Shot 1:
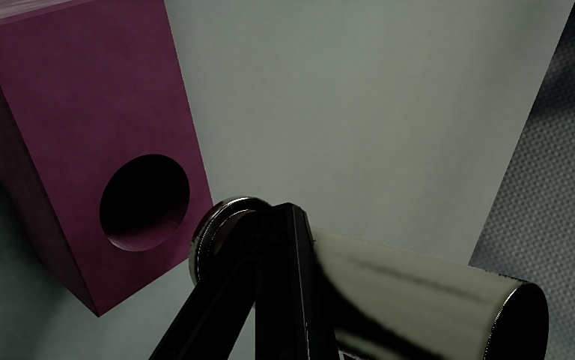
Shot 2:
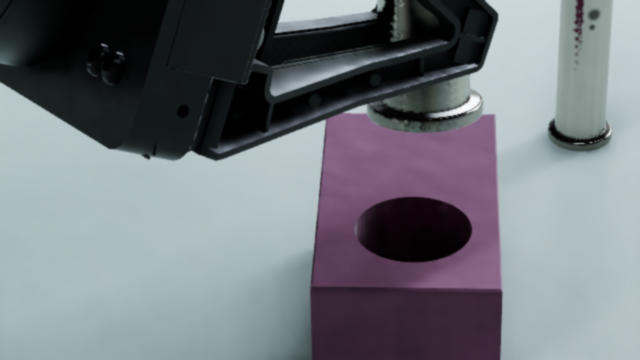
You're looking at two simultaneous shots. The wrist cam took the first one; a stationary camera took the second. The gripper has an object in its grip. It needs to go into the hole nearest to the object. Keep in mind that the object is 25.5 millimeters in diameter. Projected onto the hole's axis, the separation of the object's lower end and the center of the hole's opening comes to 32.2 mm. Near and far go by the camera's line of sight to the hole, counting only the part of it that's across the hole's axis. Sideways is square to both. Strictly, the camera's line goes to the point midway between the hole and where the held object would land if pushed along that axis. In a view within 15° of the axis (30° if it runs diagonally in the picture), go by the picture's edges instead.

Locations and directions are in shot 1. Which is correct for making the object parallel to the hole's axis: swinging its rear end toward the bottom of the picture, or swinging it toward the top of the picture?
down
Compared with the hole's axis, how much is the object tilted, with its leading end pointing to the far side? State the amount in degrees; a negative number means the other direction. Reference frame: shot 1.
10
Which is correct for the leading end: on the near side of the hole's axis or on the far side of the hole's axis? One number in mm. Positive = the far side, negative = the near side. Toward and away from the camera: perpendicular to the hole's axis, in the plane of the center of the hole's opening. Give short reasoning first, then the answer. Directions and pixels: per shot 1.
Shot 1: leading end at (236, 250), hole at (147, 203)
Shot 2: leading end at (424, 113), hole at (413, 228)
Let g be the gap along the axis, d the offset away from shot 1's camera, and s the offset downward in shot 1
s ≈ -0.5 mm
In shot 1 it looks 22.2 mm out along the axis: 0.6 g + 0.8 d = 22.2
In shot 2 it looks 25.3 mm out along the axis: 0.83 g - 0.46 d - 0.33 s = 25.3
Solving: g = 32.3 mm, d = 3.6 mm
So: 3.6
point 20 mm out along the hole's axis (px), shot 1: (193, 229)
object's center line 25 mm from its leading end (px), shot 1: (313, 278)
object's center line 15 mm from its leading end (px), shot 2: (423, 48)
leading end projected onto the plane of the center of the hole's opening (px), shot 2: (424, 235)
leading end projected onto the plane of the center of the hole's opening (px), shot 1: (157, 206)
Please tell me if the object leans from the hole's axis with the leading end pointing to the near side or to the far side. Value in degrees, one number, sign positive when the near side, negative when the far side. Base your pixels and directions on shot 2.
11
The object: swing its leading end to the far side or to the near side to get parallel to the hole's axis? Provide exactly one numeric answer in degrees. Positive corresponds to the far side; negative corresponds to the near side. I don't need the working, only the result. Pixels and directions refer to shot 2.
11
